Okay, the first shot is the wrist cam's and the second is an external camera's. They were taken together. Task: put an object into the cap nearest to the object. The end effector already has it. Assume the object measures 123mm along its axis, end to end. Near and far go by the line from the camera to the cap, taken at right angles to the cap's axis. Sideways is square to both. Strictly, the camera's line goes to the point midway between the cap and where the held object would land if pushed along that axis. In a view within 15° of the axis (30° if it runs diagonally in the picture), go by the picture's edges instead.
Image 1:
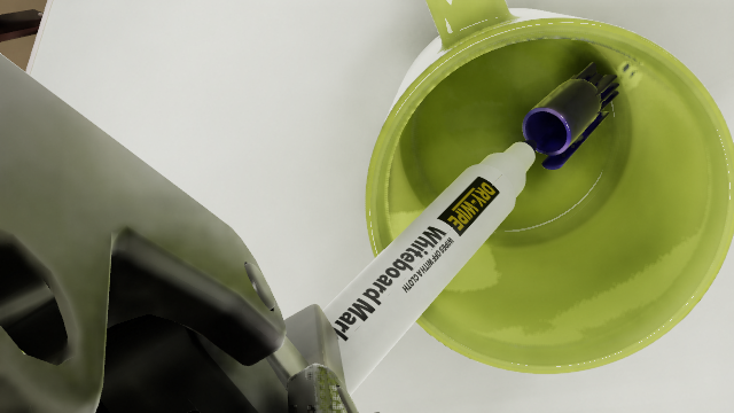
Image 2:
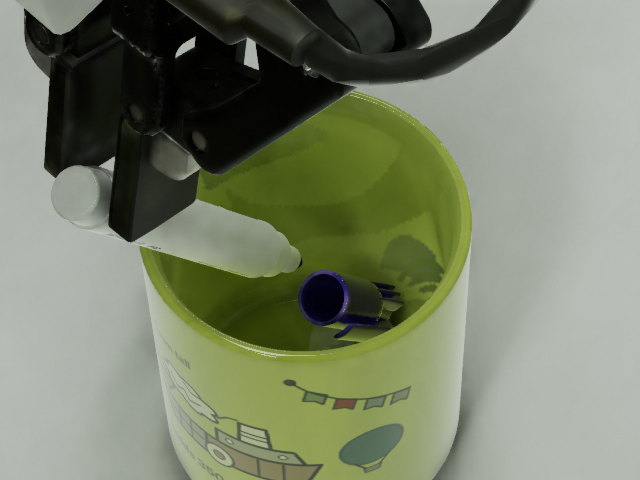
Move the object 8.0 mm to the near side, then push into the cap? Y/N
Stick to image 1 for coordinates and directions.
No. That move goes the wrong way. Swing the object's rear end 2° to the far side, pivoting on its leading end. Move the object 8.0 mm to the far side. Then slide it straight in.
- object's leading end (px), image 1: (533, 142)
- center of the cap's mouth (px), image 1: (545, 132)
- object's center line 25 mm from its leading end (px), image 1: (493, 185)
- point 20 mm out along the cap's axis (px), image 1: (514, 162)
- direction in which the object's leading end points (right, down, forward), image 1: [0.55, -0.48, 0.68]
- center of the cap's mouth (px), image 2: (322, 297)
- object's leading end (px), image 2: (299, 263)
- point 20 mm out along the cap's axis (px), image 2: (289, 291)
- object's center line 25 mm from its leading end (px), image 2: (260, 250)
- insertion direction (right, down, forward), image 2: [0.44, 0.11, 0.89]
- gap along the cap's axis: 18.0 mm
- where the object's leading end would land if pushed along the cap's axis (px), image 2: (329, 269)
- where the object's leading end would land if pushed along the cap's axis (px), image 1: (562, 115)
